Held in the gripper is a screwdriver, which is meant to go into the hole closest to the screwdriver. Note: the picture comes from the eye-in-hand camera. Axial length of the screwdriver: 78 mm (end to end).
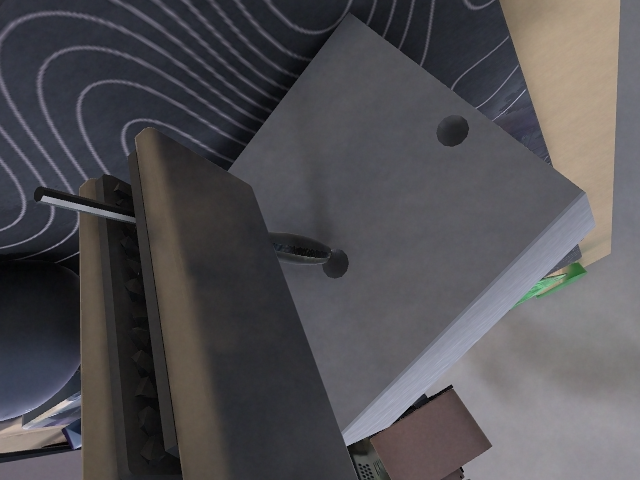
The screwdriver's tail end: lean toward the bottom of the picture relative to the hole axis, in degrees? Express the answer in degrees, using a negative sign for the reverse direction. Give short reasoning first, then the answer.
Leading end at (323, 253)
50 mm back along its center line: (187, 228)
If it were straight, that would be at (186, 224)
The difference has a component of 3.5 px toward the bottom of the picture
At about 5.59 px/mm, that's 3.5 / 5.59 = 0.6 mm
Its tail end leans asin(0.6 / 50) = 1° that way, so its leading end points toward the top of the picture
=> 1
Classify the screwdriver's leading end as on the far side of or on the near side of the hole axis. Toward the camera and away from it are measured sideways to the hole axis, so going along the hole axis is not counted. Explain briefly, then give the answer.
Leading end at (323, 253), hole at (335, 263)
Gap along the axis ≈ 1.8 mm
Pushed straight in, it lands at (326, 254)
Its miss has a component of 9.9 px to the far side
Scale that way ≈ 3.33 px/mm
Offset = 9.9 / 3.33 = 3.0 mm
=> Far side
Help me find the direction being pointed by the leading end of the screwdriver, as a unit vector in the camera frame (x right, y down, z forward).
[0.49, 0.11, 0.86]
